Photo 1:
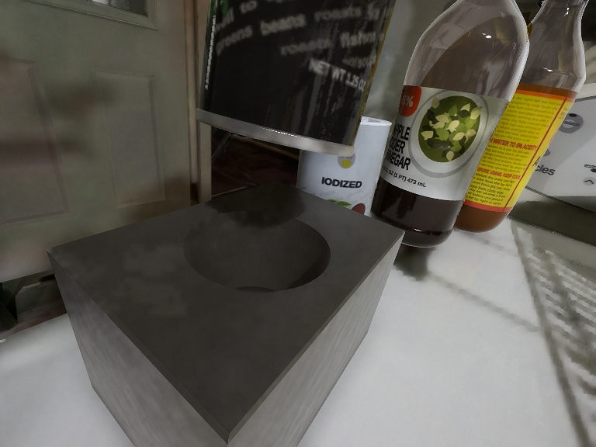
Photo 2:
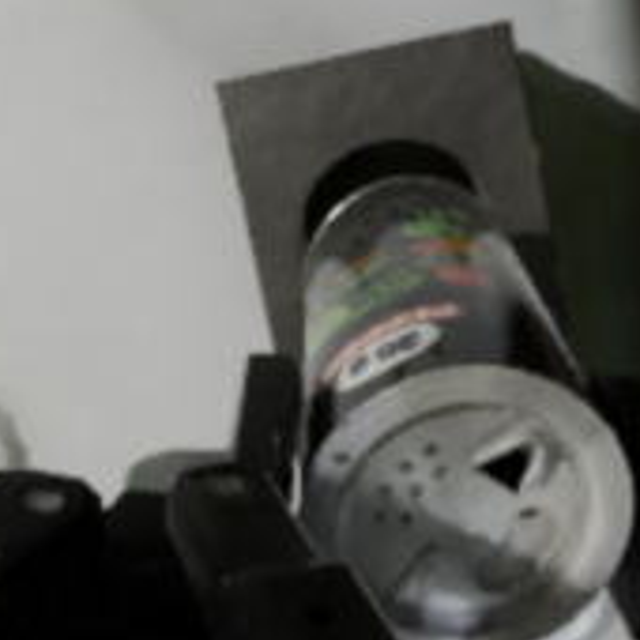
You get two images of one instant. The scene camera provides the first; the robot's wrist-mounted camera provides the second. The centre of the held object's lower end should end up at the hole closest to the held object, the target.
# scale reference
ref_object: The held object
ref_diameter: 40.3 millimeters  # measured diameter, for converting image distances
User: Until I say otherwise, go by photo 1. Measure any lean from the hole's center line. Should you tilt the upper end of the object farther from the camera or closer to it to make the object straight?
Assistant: closer
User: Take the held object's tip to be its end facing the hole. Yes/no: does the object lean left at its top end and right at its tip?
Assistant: no
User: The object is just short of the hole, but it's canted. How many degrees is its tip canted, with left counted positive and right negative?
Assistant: +5°
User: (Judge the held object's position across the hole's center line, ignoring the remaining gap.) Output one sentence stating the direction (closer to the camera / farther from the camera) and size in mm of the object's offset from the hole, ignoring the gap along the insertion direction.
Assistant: The object is 2.8 mm farther from the camera.
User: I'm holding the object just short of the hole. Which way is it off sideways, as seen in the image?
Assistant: Right.
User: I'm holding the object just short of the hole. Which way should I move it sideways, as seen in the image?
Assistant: Left.
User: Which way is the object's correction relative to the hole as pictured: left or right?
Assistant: Left
